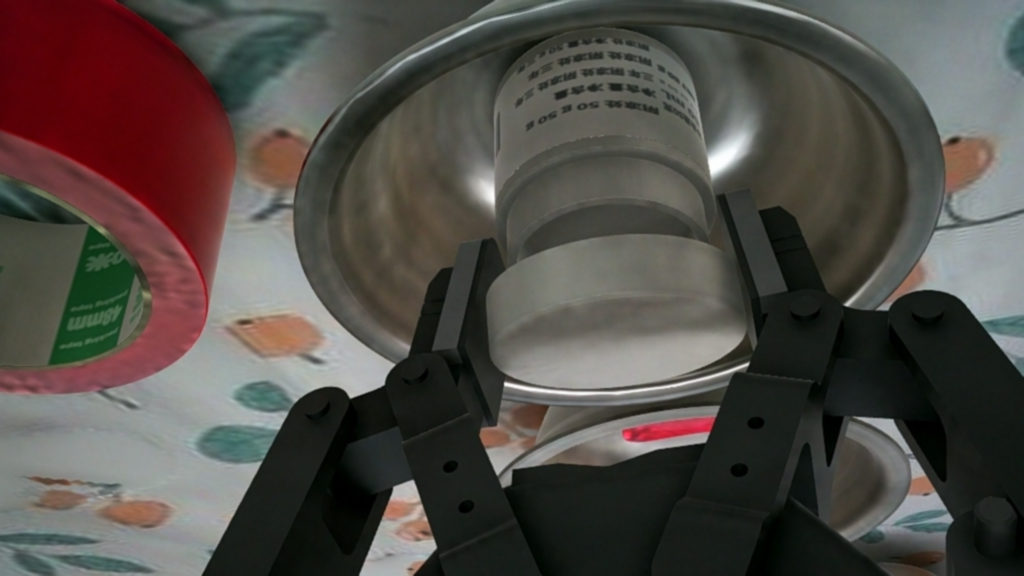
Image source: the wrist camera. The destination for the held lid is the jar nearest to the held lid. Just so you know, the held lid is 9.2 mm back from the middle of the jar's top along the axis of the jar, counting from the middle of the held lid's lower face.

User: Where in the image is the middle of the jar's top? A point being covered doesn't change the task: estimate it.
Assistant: [608, 264]
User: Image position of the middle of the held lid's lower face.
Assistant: [610, 291]
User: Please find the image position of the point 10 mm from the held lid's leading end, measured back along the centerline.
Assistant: [616, 337]
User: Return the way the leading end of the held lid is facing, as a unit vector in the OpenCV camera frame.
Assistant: [-0.07, -0.91, 0.41]
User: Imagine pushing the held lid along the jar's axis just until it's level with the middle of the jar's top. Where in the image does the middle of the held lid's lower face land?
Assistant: [607, 256]
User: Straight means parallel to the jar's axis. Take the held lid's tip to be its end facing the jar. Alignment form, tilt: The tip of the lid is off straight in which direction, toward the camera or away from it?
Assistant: The tip is off straight by 12° toward the camera.
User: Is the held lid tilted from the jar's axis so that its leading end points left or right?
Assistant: left
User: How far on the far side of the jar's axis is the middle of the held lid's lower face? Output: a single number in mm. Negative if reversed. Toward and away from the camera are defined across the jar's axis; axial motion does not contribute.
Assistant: -3.0
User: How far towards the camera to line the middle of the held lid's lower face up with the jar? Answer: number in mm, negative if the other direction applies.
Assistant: -3.0
